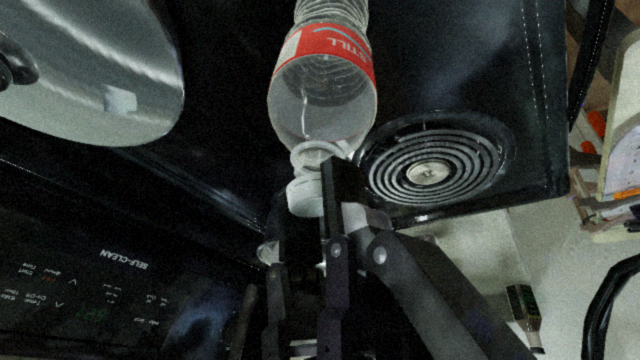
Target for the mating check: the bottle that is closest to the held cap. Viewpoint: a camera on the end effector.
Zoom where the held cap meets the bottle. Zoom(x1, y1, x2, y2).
zoom(260, 120, 360, 220)
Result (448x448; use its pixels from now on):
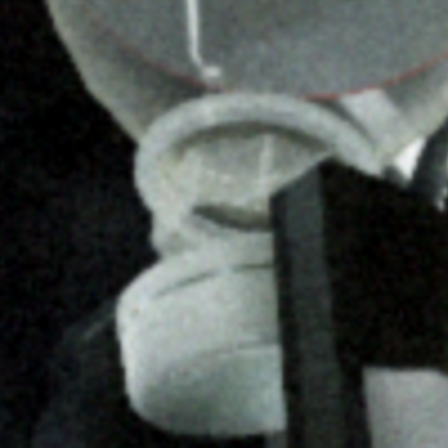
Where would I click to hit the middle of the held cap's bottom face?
(243, 296)
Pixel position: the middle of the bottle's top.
(254, 254)
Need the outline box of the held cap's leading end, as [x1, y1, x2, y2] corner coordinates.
[117, 232, 368, 350]
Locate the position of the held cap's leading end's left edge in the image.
(113, 308)
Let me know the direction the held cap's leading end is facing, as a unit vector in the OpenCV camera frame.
[-0.13, -0.88, 0.45]
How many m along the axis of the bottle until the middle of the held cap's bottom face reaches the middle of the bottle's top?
0.0052 m
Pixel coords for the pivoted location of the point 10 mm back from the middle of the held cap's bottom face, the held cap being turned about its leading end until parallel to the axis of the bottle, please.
(234, 375)
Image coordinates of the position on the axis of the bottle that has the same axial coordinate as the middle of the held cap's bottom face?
(250, 293)
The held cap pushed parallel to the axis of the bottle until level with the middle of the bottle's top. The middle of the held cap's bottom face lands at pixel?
(247, 258)
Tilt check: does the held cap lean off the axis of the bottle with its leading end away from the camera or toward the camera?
Toward
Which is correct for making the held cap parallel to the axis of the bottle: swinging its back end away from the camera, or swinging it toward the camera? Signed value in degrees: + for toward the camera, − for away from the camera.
+7
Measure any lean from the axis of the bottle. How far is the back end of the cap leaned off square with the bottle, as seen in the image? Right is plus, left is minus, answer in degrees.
13°
